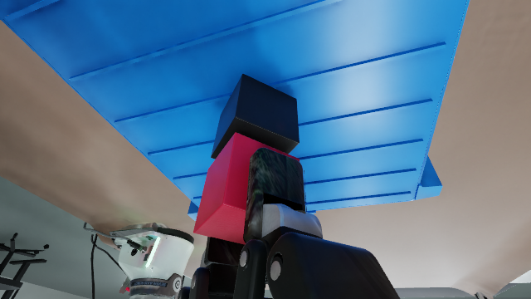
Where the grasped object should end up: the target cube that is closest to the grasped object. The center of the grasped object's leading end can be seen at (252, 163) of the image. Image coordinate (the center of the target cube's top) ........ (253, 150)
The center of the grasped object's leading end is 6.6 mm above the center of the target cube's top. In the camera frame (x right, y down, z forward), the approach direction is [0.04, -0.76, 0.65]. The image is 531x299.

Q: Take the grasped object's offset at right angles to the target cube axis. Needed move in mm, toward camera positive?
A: 2.5 mm
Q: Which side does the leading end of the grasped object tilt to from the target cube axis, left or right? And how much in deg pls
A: 0.6 degrees right
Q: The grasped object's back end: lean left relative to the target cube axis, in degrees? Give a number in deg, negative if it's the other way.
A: 0.6
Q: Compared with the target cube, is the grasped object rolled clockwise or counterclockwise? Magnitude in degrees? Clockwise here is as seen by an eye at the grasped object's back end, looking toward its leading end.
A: 2.3 degrees clockwise
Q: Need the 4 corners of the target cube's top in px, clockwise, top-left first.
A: (234, 116), (300, 143), (266, 177), (209, 158)
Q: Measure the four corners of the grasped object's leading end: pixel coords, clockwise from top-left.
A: (235, 131), (300, 158), (264, 188), (207, 168)
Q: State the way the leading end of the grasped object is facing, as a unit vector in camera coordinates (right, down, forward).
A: [0.05, -0.78, 0.63]
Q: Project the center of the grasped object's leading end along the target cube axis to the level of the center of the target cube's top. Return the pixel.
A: (252, 154)
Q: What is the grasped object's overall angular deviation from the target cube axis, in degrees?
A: 1.6
